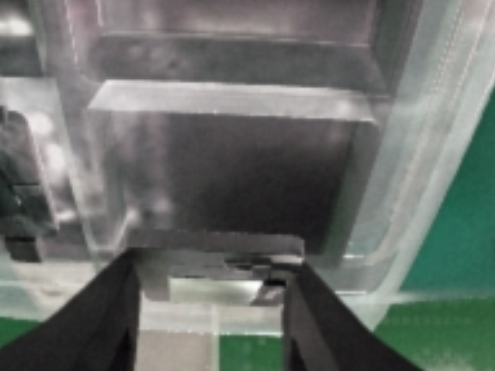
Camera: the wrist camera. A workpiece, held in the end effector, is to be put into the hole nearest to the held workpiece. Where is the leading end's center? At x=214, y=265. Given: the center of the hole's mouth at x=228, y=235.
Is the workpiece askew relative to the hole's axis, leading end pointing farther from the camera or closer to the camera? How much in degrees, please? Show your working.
If it were straight, the workpiece would be seen about 59° from end-on
It's seen about 73° from end-on
Its rear end leans 73 - 59 = 14° farther from the camera, so its leading end points closer to the camera
Final answer: 14 deg closer

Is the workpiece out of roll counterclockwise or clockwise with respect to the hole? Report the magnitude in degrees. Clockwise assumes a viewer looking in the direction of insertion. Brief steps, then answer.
Across its leading end, its midline runs from x=137, y=261 to x=291, y=268
Matched to the hole, that would run from x=137, y=261 to x=291, y=268
So it's rolled about 0°
Final answer: 0 deg

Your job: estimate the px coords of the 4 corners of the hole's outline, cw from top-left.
x=88, y=110, x=383, y=123, x=320, y=312, x=127, y=306

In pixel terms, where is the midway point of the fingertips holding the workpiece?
x=212, y=281

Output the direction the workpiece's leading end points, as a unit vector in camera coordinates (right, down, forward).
[0.03, -0.88, 0.48]

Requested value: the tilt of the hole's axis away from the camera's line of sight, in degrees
56

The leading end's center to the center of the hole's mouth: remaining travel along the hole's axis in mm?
5.7 mm

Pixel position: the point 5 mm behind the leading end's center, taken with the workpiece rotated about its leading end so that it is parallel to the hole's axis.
x=213, y=288

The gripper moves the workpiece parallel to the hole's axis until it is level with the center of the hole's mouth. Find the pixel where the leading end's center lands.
x=215, y=240
